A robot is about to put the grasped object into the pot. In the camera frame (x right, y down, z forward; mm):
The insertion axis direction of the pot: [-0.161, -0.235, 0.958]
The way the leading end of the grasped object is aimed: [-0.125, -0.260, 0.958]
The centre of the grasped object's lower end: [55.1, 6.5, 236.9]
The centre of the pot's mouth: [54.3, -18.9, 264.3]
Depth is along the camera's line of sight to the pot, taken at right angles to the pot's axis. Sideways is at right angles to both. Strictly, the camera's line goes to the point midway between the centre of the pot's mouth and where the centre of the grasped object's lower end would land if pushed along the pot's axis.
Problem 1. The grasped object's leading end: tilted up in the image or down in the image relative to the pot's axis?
Up
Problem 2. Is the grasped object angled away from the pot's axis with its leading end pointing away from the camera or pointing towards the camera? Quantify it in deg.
1° away
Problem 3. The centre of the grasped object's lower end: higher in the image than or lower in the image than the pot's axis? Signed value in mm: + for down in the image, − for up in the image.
18.0
